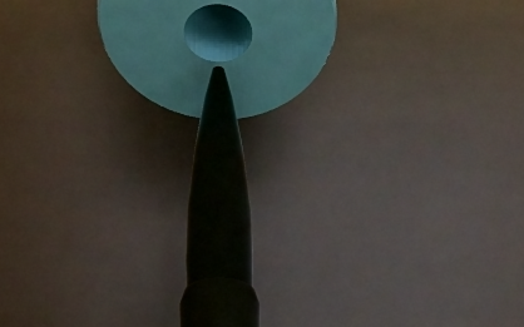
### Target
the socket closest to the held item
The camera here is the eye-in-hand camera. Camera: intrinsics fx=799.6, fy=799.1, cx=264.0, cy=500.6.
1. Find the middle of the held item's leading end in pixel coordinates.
(218, 67)
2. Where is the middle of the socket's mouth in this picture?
(218, 34)
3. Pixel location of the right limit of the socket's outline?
(252, 34)
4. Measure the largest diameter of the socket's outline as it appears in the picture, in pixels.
69 px
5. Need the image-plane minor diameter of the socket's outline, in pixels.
57 px
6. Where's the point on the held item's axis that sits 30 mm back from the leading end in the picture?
(219, 244)
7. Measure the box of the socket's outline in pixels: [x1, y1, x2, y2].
[183, 4, 252, 61]
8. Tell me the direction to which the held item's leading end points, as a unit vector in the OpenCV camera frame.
[-0.02, -0.98, 0.19]
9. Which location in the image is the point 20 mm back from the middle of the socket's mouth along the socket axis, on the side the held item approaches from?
(219, 144)
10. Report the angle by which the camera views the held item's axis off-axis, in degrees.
51°
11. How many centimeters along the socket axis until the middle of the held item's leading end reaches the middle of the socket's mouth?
0.2 cm
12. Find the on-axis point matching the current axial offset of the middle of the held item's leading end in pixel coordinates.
(218, 43)
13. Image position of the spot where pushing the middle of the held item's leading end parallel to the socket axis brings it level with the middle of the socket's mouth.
(218, 57)
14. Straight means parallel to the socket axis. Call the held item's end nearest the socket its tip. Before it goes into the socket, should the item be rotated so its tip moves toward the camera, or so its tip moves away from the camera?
It should be rotated so its tip moves away from the camera.
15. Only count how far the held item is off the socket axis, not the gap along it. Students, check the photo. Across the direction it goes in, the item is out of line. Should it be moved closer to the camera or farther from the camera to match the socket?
Closer
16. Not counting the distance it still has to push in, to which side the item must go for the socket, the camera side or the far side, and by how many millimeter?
To the camera side, 4 mm.
